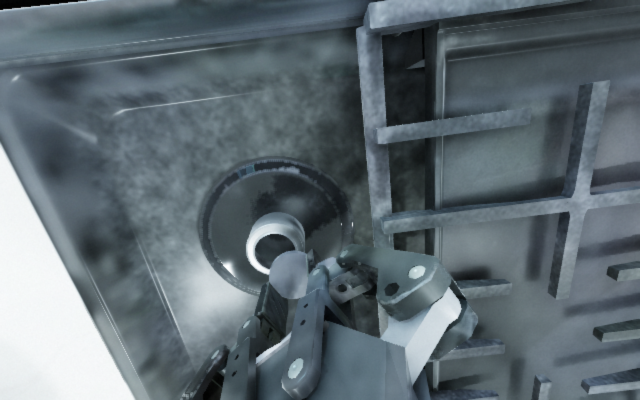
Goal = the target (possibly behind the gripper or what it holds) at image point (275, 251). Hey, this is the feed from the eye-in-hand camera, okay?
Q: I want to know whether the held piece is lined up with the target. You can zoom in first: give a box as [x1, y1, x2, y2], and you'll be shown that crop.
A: [240, 200, 360, 320]
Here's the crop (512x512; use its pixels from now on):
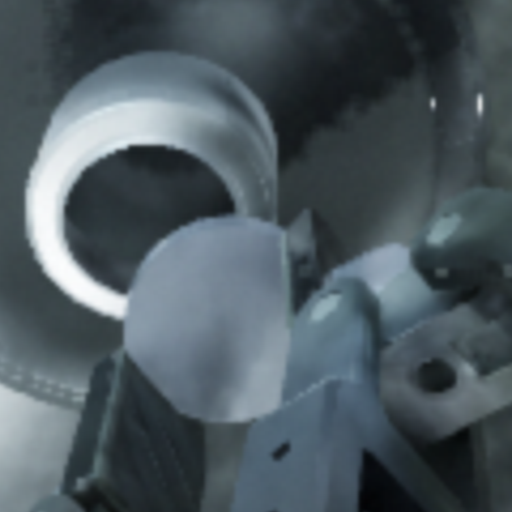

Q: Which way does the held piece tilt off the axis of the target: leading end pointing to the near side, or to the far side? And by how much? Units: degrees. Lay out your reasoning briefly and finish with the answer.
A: Leading end at (229,311)
10 mm back along its center line: (229,339)
If it were straight, that would be at (228,346)
The difference has a component of 7.0 px to the near side
At about 5.44 px/mm, that's 7.0 / 5.44 = 1.3 mm
Its tail end leans asin(1.3 / 10) = 7° that way, so its leading end points to the far side
Answer: 7° to the far side

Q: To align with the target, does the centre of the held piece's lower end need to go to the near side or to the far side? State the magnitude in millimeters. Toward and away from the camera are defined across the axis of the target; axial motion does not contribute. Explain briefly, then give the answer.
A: Leading end at (229,311), target at (150,221)
Gap along the axis ≈ 11.8 mm
Pushed straight on, it lands at (231,274)
Its miss has a component of 46.1 px to the far side
Scale that way ≈ 5.01 px/mm
Offset = 46.1 / 5.01 = 9.2 mm
Answer: 9.2 mm to the near side
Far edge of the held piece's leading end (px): (218,405)
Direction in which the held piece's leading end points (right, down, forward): [-0.10, -0.15, 0.98]
